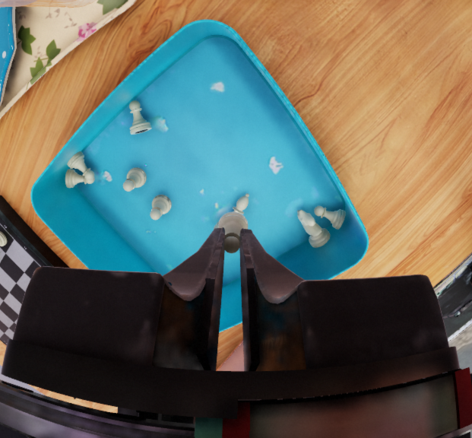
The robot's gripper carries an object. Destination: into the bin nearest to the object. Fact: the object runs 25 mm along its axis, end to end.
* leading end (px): [233, 224]
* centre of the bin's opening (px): [187, 225]
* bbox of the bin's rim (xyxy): [24, 8, 375, 347]
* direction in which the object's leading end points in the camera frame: [0.08, -0.48, 0.87]
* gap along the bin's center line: 13.5 mm
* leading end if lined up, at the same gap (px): [183, 236]
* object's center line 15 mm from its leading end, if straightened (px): [231, 238]
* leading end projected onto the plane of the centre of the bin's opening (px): [234, 213]
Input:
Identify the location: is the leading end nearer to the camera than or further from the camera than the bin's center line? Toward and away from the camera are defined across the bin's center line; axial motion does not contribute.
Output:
nearer
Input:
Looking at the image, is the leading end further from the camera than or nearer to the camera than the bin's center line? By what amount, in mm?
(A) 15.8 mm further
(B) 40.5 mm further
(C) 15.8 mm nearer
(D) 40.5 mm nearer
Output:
C
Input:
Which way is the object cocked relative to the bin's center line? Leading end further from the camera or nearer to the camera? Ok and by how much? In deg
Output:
1 degree nearer
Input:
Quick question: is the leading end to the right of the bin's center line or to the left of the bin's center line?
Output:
right
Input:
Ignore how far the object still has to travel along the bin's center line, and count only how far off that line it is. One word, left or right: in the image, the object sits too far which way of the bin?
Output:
right
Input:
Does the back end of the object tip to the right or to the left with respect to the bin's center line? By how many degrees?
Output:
1 degree right
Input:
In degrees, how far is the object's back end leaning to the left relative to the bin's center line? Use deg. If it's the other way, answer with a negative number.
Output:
-1
